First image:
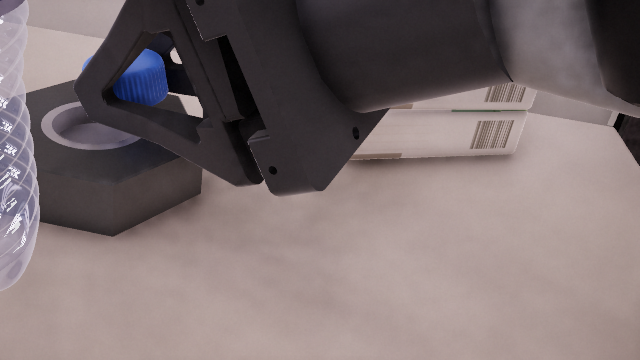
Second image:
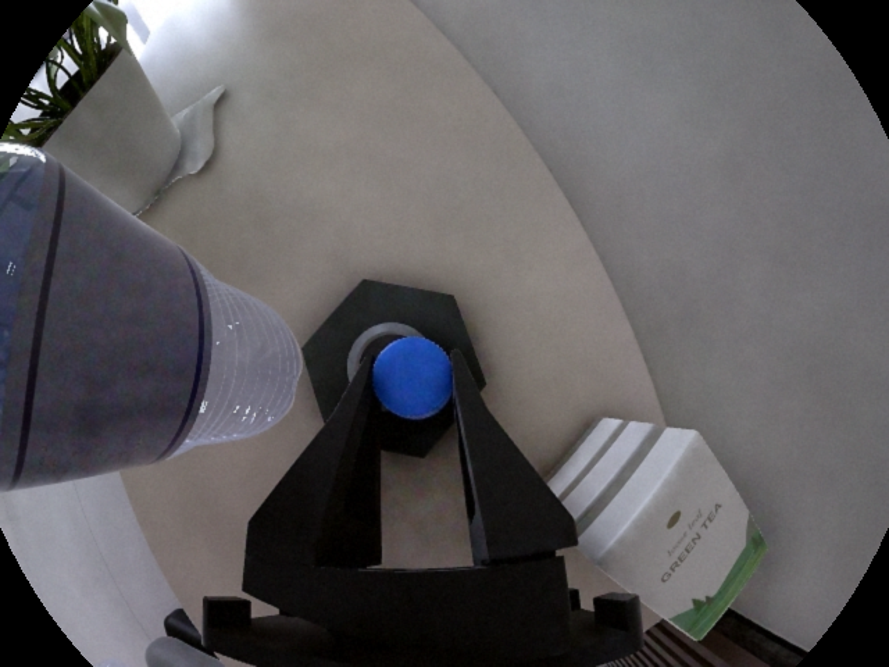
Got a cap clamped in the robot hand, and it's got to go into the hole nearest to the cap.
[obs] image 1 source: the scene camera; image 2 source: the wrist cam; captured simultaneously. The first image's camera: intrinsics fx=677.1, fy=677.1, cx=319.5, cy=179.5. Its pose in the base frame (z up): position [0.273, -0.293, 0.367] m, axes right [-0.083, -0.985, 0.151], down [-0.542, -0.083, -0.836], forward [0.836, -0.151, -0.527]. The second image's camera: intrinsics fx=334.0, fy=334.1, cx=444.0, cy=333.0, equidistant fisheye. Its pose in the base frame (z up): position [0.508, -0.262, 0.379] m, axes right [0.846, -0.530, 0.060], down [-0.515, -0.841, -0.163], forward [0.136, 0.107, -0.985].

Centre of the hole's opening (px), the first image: (95, 123)
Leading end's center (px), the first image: (127, 94)
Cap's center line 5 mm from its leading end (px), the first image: (125, 81)
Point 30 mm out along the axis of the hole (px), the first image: (93, 47)
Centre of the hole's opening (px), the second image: (390, 366)
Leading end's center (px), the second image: (415, 380)
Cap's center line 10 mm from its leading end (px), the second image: (412, 376)
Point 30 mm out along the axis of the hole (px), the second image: (381, 360)
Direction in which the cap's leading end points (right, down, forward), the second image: [0.01, 0.29, 0.96]
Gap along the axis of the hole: 10.5 mm
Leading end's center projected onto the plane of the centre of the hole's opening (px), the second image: (415, 381)
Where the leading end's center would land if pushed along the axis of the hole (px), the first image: (127, 119)
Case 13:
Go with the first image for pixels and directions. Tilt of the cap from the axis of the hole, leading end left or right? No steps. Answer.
Right
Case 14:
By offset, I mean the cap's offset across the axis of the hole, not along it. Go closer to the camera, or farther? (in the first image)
Closer.
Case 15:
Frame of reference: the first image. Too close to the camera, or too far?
Too far.
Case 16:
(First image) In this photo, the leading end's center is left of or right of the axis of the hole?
Right
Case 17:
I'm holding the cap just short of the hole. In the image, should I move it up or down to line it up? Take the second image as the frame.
up
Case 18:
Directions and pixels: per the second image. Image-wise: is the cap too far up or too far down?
Too far down
